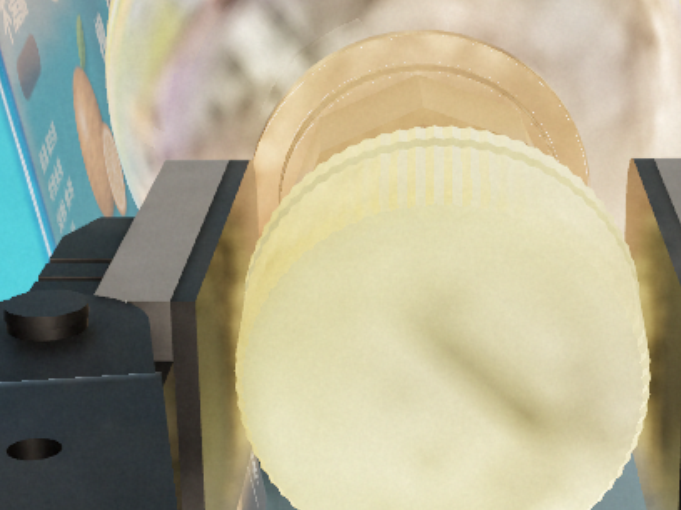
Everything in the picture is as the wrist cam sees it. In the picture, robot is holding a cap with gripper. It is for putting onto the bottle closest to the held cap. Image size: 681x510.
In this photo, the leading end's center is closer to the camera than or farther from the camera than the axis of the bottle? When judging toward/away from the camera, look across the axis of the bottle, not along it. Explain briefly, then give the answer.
Leading end at [441, 312], bottle at [426, 244]
Gap along the axis ≈ 21.9 mm
Pushed straight on, it lands at [428, 215]
Its miss has a component of 28.9 px closer to the camera
Scale that way ≈ 10.75 px/mm
Offset = 28.9 / 10.75 = 2.7 mm
Answer: Closer

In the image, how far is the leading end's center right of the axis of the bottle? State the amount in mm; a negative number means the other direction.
0.5

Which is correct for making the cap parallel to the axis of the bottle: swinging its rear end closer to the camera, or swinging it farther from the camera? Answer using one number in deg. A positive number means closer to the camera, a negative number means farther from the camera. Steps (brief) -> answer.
Leading end at [441, 312]
10 mm back along its center line: [439, 367]
If it were straight, that would be at [448, 365]
The difference has a component of 1.7 px farther from the camera
At about 12.56 px/mm, that's 1.7 / 12.56 = 0.1 mm
Its rear end leans asin(0.1 / 10) = 1° that way, so its leading end points closer to the camera
Answer: 1

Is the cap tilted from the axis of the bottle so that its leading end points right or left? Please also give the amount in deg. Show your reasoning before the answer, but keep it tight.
Leading end at [441, 312]
10 mm back along its center line: [439, 367]
If it were straight, that would be at [448, 365]
The difference has a component of 8.7 px left
At about 13.8 px/mm, that's 8.7 / 13.8 = 0.6 mm
Its rear end leans asin(0.6 / 10) = 3° that way, so its leading end points right
Answer: 3° right
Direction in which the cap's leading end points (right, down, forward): [0.05, -0.40, 0.91]
